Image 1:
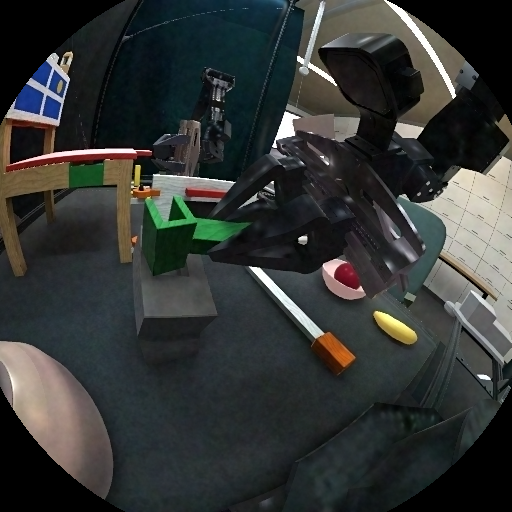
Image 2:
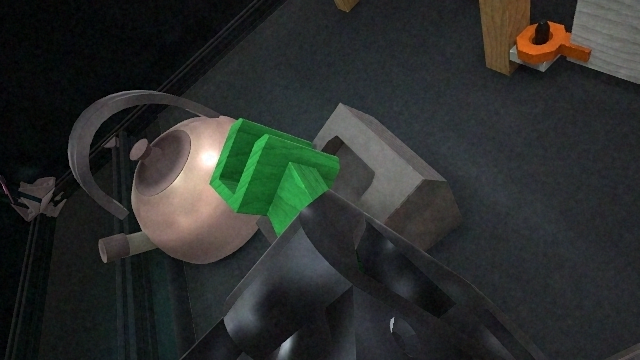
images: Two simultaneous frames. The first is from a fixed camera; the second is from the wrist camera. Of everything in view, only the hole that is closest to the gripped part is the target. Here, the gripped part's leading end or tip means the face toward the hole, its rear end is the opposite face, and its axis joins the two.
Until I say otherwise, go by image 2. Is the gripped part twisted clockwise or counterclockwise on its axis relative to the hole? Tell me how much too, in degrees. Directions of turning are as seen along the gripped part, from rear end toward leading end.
16.5° counterclockwise

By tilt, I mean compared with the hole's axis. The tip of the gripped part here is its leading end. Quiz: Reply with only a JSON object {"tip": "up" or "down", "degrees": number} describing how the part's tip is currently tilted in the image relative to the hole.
{"tip": "down", "degrees": 7.2}

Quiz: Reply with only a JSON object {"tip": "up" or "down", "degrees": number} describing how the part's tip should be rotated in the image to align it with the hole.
{"tip": "up", "degrees": 7.2}

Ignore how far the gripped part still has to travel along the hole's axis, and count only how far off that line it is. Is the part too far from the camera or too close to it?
Too far from the camera, by 8 mm.

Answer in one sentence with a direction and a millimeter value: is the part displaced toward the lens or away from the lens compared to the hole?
It is displaced 8 mm away from the lens.

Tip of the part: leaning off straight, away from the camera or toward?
Toward

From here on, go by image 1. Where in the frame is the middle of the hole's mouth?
(168, 255)

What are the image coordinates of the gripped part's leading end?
(161, 256)

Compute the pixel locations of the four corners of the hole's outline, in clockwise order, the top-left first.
(148, 236), (182, 241), (189, 276), (150, 273)

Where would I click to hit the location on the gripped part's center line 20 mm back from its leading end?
(164, 234)

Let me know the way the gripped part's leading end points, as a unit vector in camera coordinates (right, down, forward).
[-0.42, 0.64, 0.64]

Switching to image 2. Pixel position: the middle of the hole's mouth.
(332, 183)

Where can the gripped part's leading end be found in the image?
(313, 180)

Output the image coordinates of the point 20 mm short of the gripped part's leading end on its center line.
(278, 172)

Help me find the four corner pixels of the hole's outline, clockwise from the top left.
(334, 132), (378, 175), (330, 233), (293, 189)

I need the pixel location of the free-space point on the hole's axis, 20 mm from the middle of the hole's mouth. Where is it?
(304, 182)

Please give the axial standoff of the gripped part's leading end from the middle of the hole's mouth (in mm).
4

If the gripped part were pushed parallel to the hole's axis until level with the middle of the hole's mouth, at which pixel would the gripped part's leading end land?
(318, 180)

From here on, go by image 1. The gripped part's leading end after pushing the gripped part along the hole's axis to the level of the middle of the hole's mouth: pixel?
(160, 259)

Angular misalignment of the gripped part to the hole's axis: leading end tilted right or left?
Right

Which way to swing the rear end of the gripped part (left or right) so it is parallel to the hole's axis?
Right
